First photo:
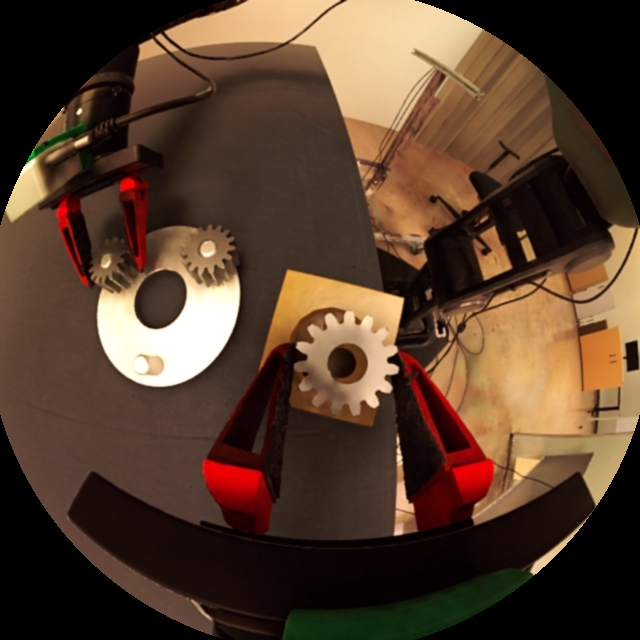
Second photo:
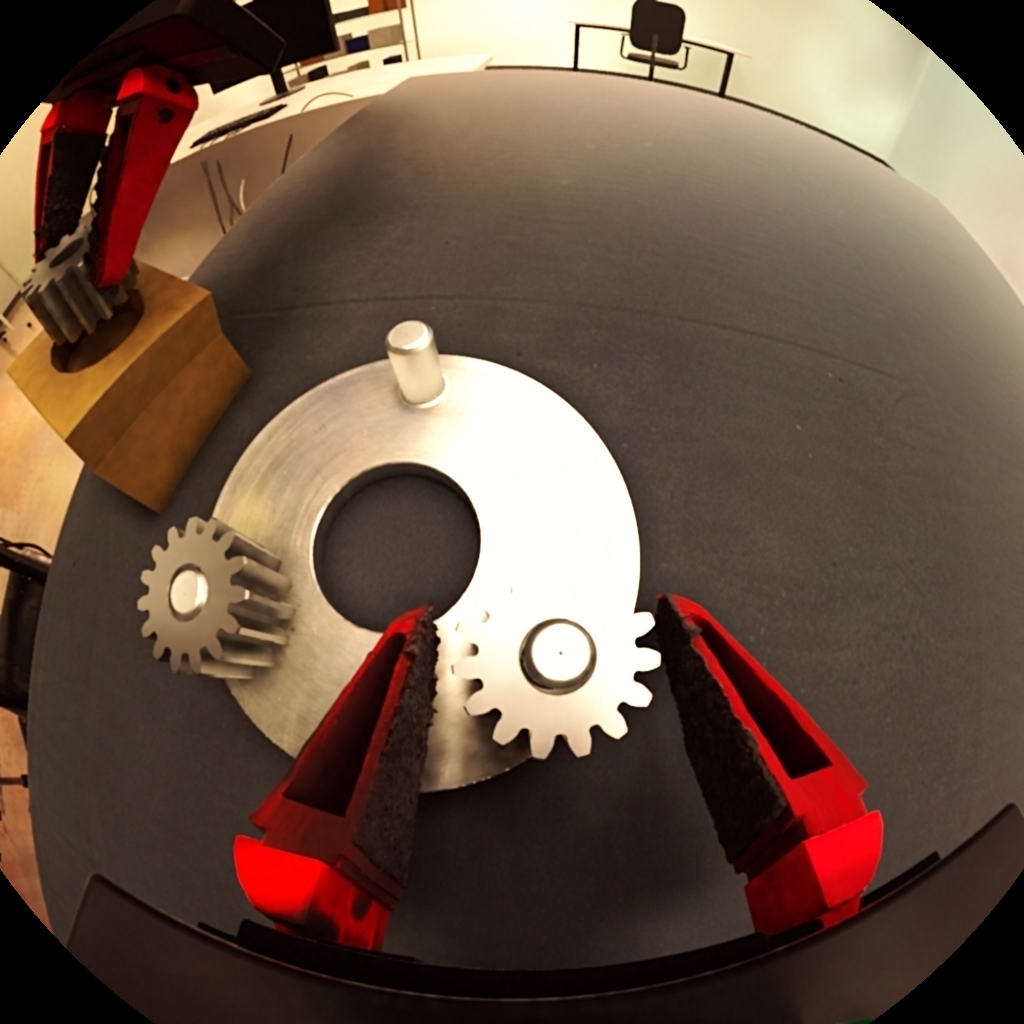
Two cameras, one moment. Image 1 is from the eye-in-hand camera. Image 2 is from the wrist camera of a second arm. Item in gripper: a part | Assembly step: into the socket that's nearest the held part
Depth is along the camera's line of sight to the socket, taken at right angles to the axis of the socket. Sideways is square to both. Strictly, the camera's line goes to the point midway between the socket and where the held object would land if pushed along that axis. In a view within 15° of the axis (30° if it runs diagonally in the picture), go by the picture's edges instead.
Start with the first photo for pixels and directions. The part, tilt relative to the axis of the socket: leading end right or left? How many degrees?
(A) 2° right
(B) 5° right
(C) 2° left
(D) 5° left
D
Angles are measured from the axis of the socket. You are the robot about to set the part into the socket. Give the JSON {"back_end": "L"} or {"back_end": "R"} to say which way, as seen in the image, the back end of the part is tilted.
{"back_end": "R"}
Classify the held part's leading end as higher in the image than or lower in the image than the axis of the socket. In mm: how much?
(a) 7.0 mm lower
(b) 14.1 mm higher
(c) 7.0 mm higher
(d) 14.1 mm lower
a
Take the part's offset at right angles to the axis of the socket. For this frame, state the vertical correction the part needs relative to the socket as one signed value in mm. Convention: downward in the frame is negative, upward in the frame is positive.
+7.0 mm
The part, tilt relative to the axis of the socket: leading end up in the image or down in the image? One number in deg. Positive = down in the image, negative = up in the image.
+3
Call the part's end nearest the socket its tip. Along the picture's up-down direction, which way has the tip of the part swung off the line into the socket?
Downward
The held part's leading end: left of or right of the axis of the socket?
Right
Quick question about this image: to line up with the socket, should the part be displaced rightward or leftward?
It should be displaced leftward.
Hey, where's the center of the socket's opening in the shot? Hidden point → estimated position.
(329, 349)
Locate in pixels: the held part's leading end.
(340, 363)
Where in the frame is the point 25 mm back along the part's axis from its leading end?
(347, 363)
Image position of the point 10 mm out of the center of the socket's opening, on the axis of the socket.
(329, 349)
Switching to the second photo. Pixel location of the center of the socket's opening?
(95, 326)
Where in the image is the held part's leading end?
(94, 302)
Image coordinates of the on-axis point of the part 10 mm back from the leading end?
(83, 283)
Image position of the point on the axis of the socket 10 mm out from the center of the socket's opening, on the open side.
(86, 307)
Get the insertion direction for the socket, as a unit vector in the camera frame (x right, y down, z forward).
[-0.28, 0.39, 0.87]
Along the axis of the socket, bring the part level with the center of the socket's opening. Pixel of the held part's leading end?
(98, 312)
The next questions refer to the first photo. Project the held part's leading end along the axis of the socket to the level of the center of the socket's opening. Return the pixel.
(340, 362)
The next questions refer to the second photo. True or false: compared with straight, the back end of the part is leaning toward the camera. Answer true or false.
false
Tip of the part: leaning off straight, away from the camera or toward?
Toward
